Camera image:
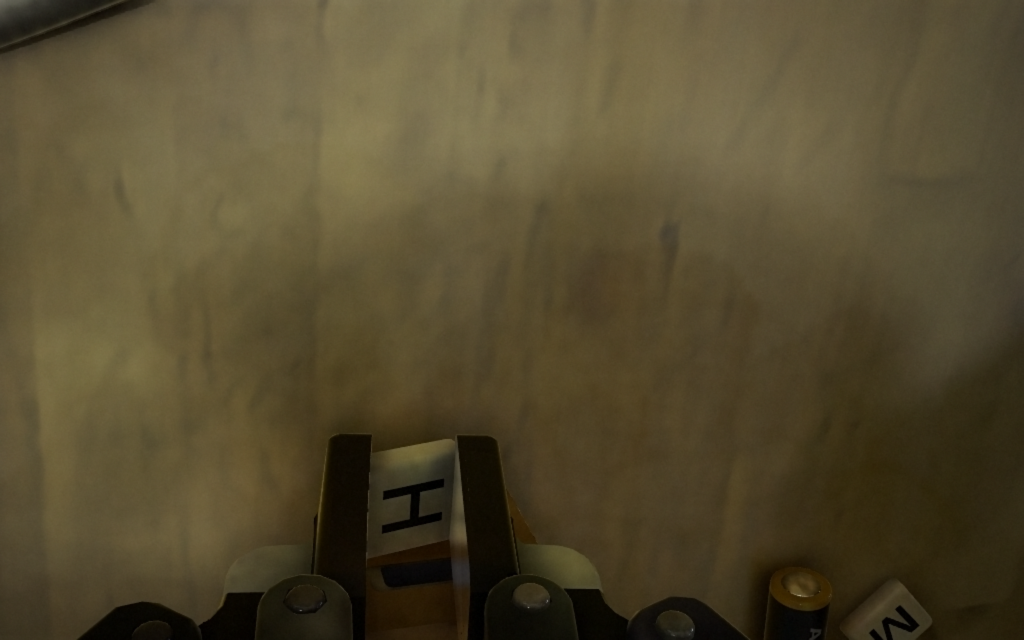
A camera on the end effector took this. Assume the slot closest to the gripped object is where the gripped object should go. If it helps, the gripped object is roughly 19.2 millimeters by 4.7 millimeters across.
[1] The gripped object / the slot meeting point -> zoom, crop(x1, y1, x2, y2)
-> crop(250, 290, 600, 640)
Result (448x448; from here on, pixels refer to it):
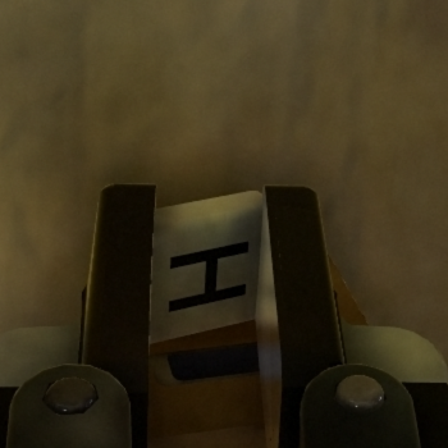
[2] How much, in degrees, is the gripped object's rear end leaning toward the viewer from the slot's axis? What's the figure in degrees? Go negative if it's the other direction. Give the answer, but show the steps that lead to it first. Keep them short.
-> If it were straight, the gripped object would be seen about 56° from end-on
It's seen about 52° from end-on
Its rear end leans 56 - 52 = 4° toward the viewer, so its leading end points away from the viewer
=> +4
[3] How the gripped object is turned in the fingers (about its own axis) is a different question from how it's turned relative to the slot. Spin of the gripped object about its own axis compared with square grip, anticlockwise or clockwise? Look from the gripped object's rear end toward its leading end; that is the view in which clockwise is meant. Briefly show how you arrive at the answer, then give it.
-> Across its leading end, its midline runs from (132, 340) to (260, 310)
Square in the fingers, that would run from (129, 324) to (266, 325)
So it's rolled about 21° anticlockwise
=> Anticlockwise
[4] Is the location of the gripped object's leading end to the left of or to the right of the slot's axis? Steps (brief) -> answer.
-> Leading end at (198, 324), slot at (242, 359)
Gap along the axis ≈ 5.5 mm
Pushed straight in, it lands at (196, 357)
Its miss has a component of 45.5 px to the left
Scale that way ≈ 7.12 px/mm
Offset = 45.5 / 7.12 = 6.4 mm
=> Left
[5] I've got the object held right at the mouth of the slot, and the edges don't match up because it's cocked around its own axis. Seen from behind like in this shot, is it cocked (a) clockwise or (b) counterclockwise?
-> b
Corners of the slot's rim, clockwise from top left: (166, 355), (306, 339), (318, 364), (174, 382)
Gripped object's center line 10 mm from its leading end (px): (201, 265)
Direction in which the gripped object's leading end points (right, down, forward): [-0.09, 0.90, 0.43]
